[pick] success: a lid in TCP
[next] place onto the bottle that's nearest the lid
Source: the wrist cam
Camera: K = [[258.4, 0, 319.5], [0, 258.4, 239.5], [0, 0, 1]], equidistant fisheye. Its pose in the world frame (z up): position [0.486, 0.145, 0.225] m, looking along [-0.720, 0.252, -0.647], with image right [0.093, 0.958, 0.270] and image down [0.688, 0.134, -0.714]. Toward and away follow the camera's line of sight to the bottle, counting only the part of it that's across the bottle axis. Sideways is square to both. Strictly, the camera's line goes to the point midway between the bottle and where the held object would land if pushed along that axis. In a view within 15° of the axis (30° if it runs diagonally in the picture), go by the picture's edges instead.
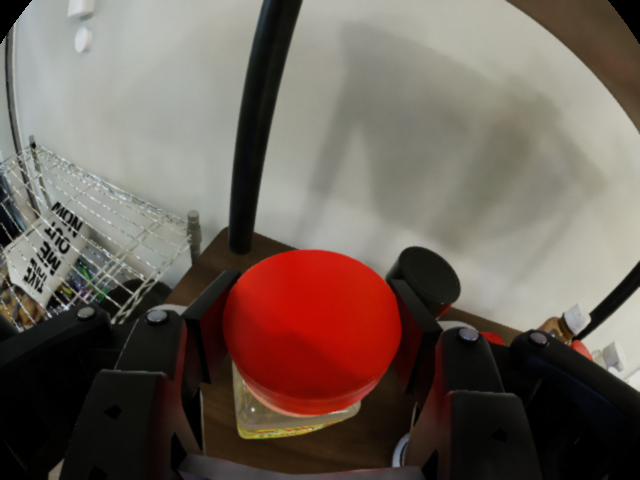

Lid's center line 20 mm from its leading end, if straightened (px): (327, 311)
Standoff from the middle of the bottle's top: 17 mm

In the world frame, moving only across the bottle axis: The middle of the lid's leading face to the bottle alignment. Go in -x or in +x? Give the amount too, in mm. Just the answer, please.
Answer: -x, 1 mm
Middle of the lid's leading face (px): (311, 340)

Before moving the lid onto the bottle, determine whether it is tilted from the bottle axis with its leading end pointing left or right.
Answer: Right
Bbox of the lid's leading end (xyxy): [234, 282, 387, 415]

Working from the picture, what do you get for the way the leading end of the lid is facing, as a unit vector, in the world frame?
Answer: [0.06, 0.21, -0.98]

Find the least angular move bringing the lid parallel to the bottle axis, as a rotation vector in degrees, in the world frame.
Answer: [-12, 4, 0]

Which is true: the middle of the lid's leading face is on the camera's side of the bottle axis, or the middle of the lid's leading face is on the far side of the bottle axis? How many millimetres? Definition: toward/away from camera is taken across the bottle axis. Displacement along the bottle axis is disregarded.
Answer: Camera's side, 1 mm
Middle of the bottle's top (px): (301, 355)
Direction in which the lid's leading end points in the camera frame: [-0.05, 0.77, 0.64]
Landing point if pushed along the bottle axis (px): (301, 356)
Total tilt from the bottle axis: 13°
